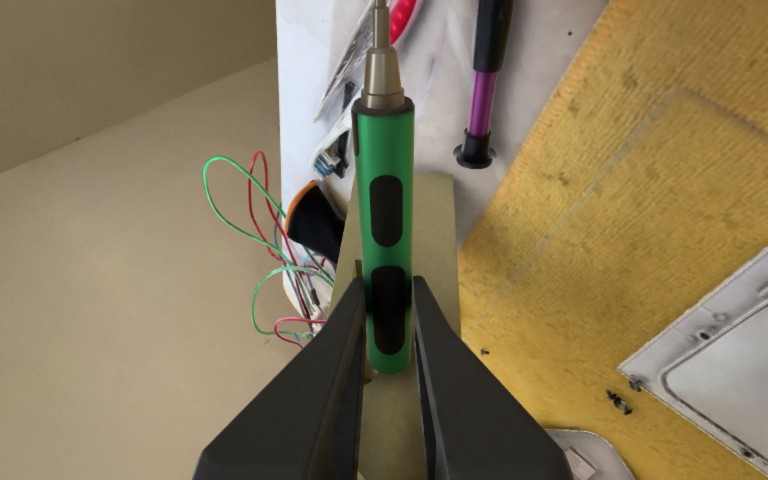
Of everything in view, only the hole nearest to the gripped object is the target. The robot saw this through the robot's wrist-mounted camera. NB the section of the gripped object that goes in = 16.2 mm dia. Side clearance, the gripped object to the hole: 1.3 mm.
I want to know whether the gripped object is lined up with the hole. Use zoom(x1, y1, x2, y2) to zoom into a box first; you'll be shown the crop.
zoom(330, 240, 510, 420)
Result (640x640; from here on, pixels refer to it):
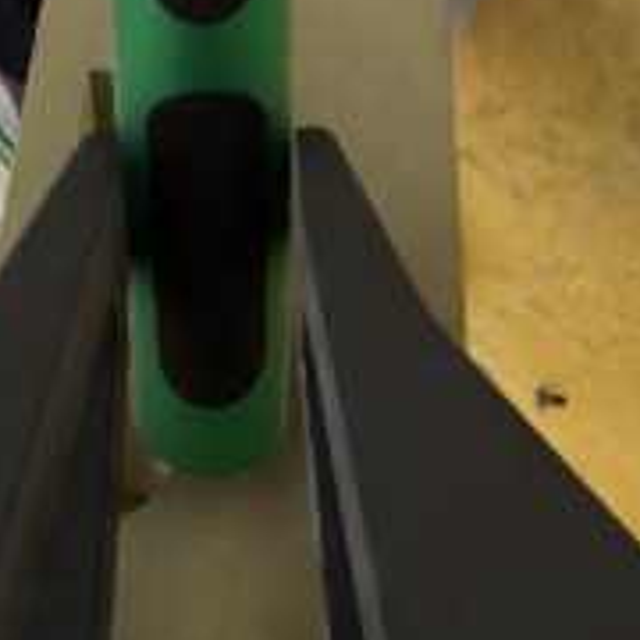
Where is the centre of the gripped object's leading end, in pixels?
[211, 419]
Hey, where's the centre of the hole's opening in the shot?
[91, 438]
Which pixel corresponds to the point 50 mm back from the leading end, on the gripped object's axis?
[202, 37]
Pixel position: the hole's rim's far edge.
[87, 361]
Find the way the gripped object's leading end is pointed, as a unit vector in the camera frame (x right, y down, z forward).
[0.02, 0.82, 0.57]
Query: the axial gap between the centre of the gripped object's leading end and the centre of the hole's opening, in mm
3 mm
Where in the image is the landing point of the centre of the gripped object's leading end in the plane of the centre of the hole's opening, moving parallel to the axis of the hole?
[212, 433]
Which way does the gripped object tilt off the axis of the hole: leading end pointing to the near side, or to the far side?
Near side
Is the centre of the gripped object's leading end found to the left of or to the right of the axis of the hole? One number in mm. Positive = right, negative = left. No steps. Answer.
13
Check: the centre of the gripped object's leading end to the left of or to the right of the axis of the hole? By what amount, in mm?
Right, 13 mm
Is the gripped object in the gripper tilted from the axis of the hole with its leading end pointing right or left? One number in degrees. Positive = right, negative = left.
-1
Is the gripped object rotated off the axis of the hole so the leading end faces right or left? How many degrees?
Left, 1°
